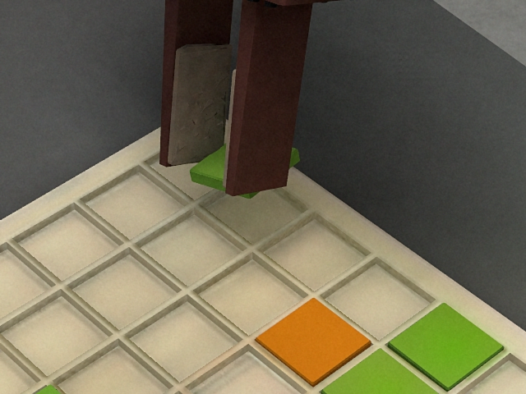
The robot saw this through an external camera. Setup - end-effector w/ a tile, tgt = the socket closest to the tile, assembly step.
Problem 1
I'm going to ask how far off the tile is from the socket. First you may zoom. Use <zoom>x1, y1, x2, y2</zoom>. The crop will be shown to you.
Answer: <zoom>130, 100, 330, 300</zoom>
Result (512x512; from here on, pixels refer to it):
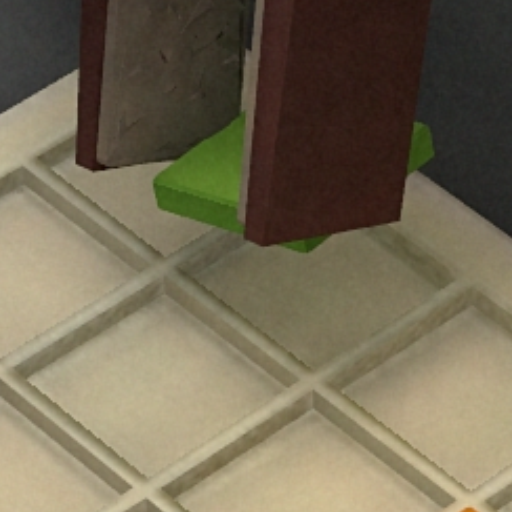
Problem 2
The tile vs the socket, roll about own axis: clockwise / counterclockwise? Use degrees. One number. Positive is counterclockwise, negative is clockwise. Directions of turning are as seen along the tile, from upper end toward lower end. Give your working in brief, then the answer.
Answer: Across its lower end, its midline runs from (230, 231) to (359, 132)
Matched to the socket, that would run from (219, 227) to (370, 136)
So it's rolled about 9° counterclockwise
Answer: 9
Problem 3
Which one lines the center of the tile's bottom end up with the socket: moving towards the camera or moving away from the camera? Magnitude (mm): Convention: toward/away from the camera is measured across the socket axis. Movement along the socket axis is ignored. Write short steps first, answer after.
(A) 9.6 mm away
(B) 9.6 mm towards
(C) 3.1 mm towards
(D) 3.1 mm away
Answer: Lower end at (296, 181), socket at (318, 271)
Gap along the axis ≈ 19.3 mm
Pushed straight in, it lands at (296, 288)
Its miss has a component of 16.4 px towards the camera
Scale that way ≈ 5.29 px/mm
Offset = 16.4 / 5.29 = 3.1 mm
Answer: D
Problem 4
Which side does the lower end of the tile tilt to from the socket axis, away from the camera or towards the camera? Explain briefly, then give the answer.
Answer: Lower end at (296, 181)
10 mm back along its center line: (282, 114)
If it were straight, that would be at (295, 123)
The difference has a component of 11.1 px away from the camera
At about 5.28 px/mm, that's 11.1 / 5.28 = 2.1 mm
Its upper end leans asin(2.1 / 10) = 12° that way, so its lower end points towards the camera
Answer: towards
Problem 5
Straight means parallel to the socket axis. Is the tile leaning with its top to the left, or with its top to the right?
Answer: Top to the left
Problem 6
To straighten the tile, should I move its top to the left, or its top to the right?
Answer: Top to the right
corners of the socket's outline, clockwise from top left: (176, 266), (325, 174), (461, 277), (311, 373)
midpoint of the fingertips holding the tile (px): (237, 185)
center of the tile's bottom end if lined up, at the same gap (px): (319, 164)
